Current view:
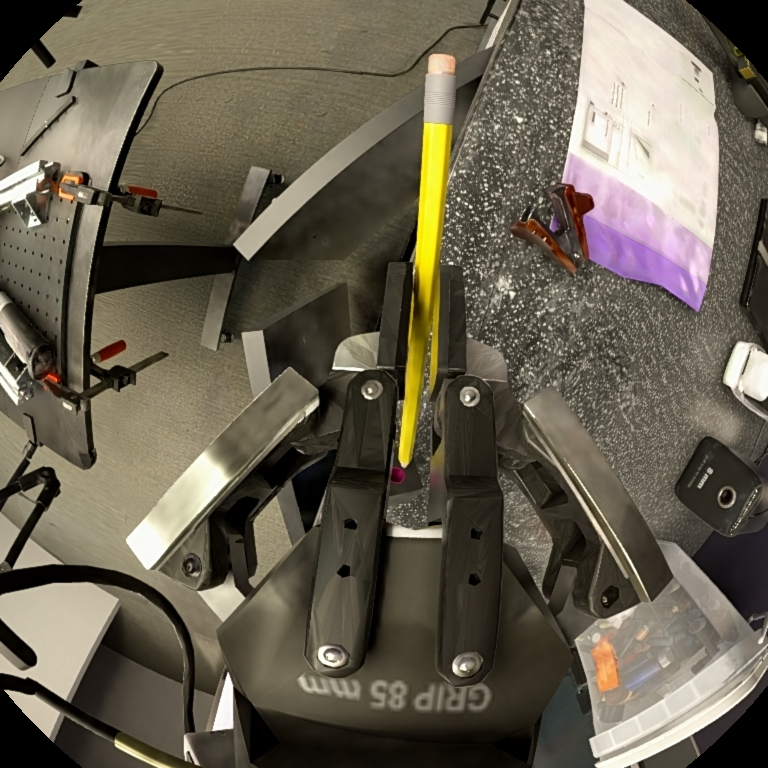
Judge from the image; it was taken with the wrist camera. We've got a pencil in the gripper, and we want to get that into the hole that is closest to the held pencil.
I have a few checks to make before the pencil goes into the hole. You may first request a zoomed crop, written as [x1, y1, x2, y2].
[360, 420, 460, 520]
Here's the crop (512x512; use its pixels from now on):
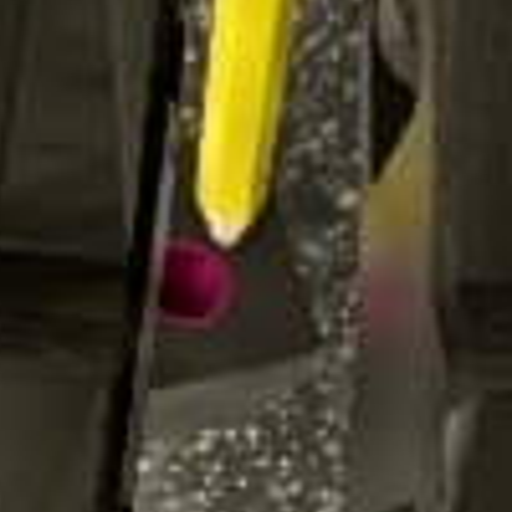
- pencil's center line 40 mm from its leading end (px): x=250, y=46
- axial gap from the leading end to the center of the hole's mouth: 6 mm
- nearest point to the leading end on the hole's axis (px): x=198, y=264
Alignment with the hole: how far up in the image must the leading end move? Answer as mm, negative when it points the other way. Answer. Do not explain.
-2
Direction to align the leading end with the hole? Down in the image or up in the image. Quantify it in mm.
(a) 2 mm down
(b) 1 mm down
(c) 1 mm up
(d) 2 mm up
a
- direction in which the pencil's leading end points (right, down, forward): [-0.02, 0.68, 0.73]
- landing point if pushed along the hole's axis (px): x=209, y=269
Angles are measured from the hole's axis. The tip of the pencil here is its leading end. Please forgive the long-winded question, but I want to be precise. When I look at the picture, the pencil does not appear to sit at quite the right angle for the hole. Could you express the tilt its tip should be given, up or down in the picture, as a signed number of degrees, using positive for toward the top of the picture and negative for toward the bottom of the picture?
+7°
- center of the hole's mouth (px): x=185, y=283
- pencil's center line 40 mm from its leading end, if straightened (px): x=339, y=92
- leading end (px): x=223, y=250
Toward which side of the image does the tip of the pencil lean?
Right
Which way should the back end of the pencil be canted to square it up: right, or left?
It should be canted right.
